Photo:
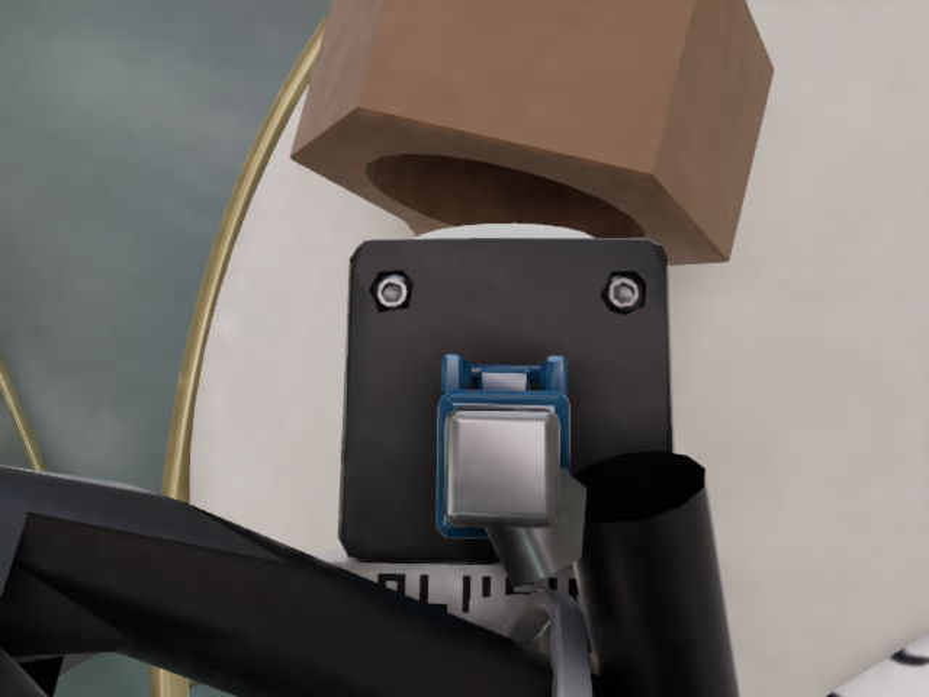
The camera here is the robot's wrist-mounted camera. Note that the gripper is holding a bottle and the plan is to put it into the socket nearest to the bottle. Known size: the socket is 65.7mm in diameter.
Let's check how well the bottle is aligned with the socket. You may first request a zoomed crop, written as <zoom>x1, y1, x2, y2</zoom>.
<zoom>160, 0, 710, 550</zoom>
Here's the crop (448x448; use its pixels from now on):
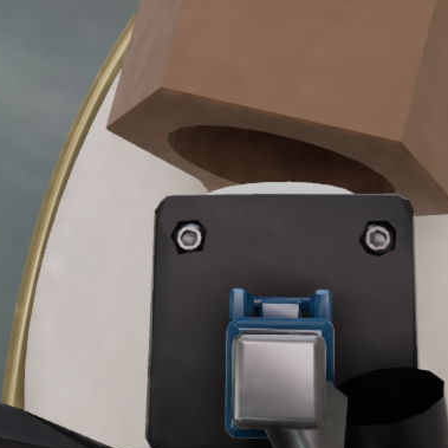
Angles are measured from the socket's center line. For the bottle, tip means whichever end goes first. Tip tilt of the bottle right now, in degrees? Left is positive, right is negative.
+14°
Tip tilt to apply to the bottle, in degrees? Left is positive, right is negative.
-14°
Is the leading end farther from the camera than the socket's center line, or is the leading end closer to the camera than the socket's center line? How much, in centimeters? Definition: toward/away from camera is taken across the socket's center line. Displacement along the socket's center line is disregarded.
farther, 1.1 cm
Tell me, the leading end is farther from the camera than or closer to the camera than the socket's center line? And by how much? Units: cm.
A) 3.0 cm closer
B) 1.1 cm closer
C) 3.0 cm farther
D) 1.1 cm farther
D
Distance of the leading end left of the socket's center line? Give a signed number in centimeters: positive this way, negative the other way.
-0.2
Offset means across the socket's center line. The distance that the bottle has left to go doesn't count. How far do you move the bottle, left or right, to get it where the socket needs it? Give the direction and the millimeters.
2 mm left
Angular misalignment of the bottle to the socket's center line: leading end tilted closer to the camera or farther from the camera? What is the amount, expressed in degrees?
farther, 1°
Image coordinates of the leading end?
[278, 200]
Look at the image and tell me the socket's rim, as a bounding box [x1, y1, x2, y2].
[167, 125, 396, 206]
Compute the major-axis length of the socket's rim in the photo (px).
235 px
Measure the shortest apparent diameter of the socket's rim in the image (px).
59 px
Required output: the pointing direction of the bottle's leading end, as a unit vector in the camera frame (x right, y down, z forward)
[0.00, -1.00, 0.08]
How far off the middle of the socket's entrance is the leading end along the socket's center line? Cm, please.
0.6 cm
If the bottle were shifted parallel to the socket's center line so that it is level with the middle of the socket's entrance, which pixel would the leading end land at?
[283, 181]
